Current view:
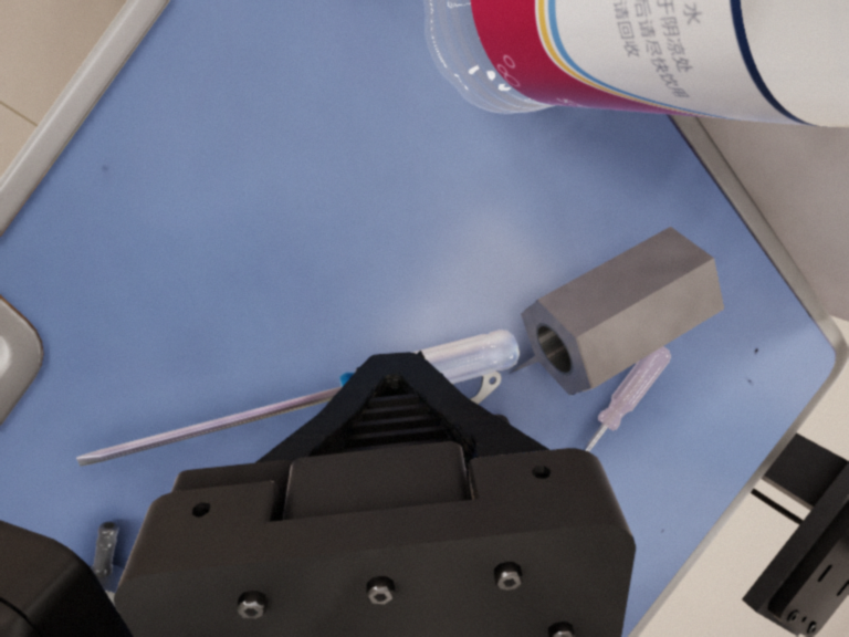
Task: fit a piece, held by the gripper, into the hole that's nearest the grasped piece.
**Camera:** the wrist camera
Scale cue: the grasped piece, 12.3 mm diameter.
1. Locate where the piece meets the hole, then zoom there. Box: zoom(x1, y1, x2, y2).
zoom(400, 240, 640, 480)
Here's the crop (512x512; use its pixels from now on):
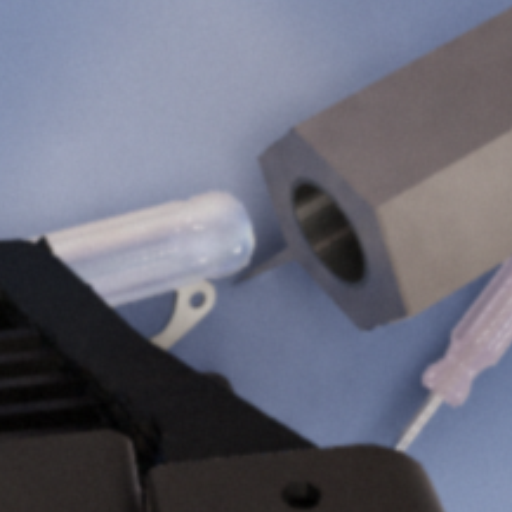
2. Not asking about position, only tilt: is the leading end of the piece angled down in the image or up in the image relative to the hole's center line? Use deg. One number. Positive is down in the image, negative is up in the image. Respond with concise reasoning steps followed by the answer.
Leading end at (246, 226)
20 mm back along its center line: (119, 259)
If it were straight, that would be at (131, 291)
The difference has a component of 33.2 px up in the image
At about 7.0 px/mm, that's 33.2 / 7.0 = 4.7 mm
Its tail end leans asin(4.7 / 20) = 14° that way, so its leading end points down in the image
Answer: 14
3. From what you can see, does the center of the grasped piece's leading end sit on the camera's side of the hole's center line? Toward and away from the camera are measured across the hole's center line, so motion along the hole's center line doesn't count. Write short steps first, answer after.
Leading end at (246, 226), hole at (328, 233)
Gap along the axis ≈ 12.8 mm
Pushed straight in, it lands at (316, 186)
Its miss has a component of 14.0 px towards the camera
Scale that way ≈ 2.64 px/mm
Offset = 14.0 / 2.64 = 5.3 mm
Answer: yes
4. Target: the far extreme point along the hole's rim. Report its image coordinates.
(309, 243)
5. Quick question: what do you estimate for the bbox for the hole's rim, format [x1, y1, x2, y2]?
[294, 183, 364, 282]
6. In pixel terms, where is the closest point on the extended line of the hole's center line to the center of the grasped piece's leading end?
(259, 273)
